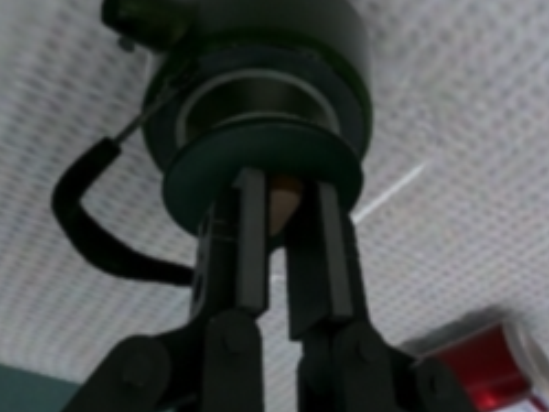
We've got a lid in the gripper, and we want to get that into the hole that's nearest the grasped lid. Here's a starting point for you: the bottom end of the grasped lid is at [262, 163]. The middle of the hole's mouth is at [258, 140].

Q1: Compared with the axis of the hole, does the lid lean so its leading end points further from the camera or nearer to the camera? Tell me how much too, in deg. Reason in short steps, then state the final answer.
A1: Leading end at [262, 163]
10 mm back along its center line: [264, 187]
If it were straight, that would be at [261, 185]
The difference has a component of 2.3 px further from the camera
At about 2.33 px/mm, that's 2.3 / 2.33 = 1.0 mm
Its tail end leans asin(1.0 / 10) = 6° that way, so its leading end points nearer to the camera
Final answer: nearer, 6°
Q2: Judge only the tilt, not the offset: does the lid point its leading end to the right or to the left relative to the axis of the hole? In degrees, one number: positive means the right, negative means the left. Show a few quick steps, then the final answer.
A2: Leading end at [262, 163]
10 mm back along its center line: [264, 187]
If it were straight, that would be at [261, 185]
The difference has a component of 2.8 px to the right
At about 3.23 px/mm, that's 2.8 / 3.23 = 0.9 mm
Its tail end leans asin(0.9 / 10) = 5° that way, so its leading end points to the left
Final answer: -5
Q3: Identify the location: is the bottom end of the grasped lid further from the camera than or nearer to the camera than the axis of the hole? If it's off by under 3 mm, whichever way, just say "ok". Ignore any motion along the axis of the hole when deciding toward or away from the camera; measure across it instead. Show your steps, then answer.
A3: Leading end at [262, 163], hole at [258, 140]
Gap along the axis ≈ 17.0 mm
Pushed straight in, it lands at [264, 131]
Its miss has a component of 9.2 px nearer to the camera
Scale that way ≈ 2.17 px/mm
Offset = 9.2 / 2.17 = 4.2 mm
Final answer: nearer
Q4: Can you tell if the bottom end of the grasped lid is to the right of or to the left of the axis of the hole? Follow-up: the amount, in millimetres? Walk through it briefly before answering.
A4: Leading end at [262, 163], hole at [258, 140]
Gap along the axis ≈ 17.0 mm
Pushed straight in, it lands at [264, 131]
Its miss has a component of 5.5 px to the right
Scale that way ≈ 2.78 px/mm
Offset = 5.5 / 2.78 = 2.0 mm
Final answer: right, 2.0 mm
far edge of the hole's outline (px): [255, 193]
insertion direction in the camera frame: [-0.02, -0.56, 0.83]
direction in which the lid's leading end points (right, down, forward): [-0.10, -0.64, 0.76]
